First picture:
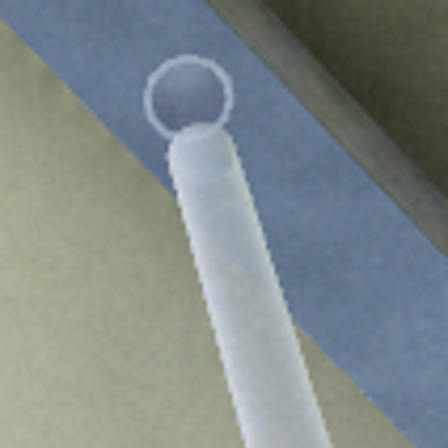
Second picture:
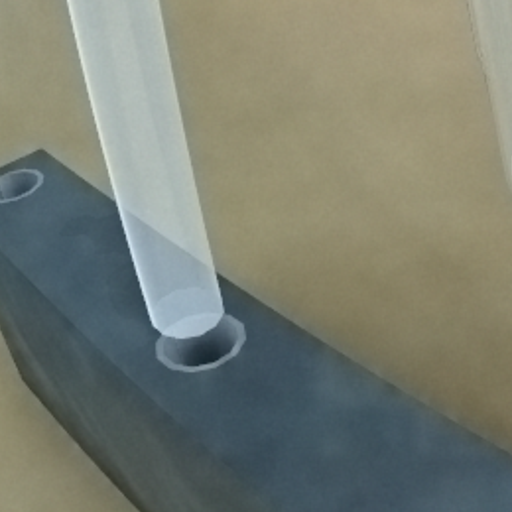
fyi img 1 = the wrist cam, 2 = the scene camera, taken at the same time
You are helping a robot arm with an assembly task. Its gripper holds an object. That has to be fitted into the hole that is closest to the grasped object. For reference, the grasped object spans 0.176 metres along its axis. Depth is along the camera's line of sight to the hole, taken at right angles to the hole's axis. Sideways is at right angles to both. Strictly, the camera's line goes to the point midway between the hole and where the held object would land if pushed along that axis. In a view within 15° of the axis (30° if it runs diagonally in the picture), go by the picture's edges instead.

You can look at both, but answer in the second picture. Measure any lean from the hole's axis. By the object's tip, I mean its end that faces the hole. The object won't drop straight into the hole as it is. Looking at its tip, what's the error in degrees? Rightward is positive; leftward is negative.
-2°

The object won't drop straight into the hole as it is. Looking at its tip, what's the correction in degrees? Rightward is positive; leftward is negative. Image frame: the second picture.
+2°

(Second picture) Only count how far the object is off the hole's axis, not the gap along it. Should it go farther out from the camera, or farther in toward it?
Farther out from the camera, 3.5 mm.

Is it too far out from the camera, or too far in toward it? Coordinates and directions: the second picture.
Too far in toward the camera, 3.5 mm.

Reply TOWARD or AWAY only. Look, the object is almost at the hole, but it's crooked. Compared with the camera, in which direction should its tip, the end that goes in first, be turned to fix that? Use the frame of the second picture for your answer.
TOWARD

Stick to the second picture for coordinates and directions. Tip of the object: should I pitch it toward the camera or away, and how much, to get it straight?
Toward, 7°
